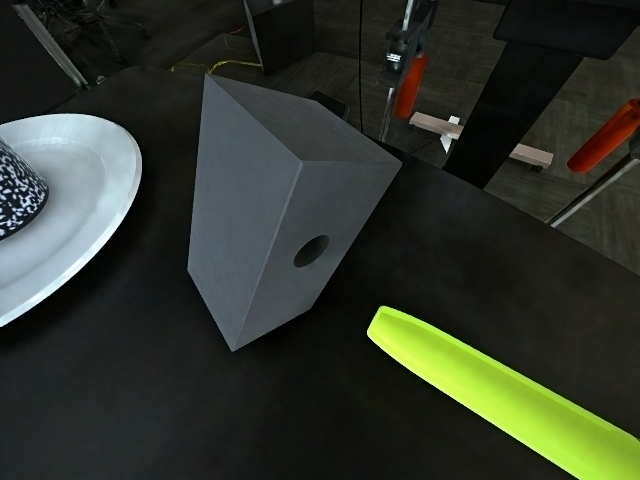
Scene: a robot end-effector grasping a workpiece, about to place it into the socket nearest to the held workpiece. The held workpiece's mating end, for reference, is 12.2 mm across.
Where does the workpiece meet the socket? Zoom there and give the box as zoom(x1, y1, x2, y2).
zoom(270, 110, 640, 480)
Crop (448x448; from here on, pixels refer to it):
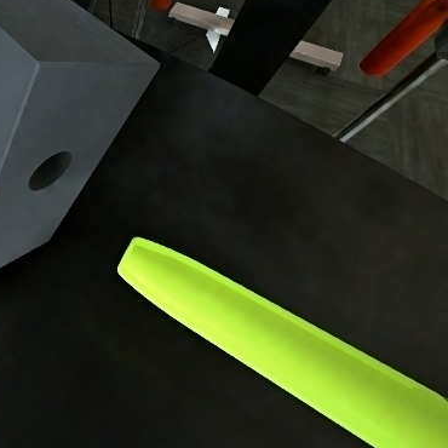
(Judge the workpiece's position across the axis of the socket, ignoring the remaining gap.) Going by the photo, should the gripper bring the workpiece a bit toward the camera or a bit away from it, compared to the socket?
A bit away from the camera, 4 mm.
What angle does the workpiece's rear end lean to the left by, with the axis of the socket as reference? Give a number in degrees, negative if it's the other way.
-19
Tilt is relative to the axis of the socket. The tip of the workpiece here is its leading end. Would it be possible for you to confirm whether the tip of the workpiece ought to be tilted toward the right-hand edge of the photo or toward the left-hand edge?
It ought to be tilted toward the right-hand edge.
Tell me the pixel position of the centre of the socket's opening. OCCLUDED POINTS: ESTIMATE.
(50, 171)
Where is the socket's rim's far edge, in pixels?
(57, 179)
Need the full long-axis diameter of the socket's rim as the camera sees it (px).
54 px
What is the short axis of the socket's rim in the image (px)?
22 px
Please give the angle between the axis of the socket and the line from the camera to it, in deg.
66°
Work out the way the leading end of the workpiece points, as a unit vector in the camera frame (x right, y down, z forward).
[-0.83, -0.43, 0.35]
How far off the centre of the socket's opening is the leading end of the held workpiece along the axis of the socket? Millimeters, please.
28 mm
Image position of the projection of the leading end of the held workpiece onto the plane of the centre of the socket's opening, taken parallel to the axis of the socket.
(47, 165)
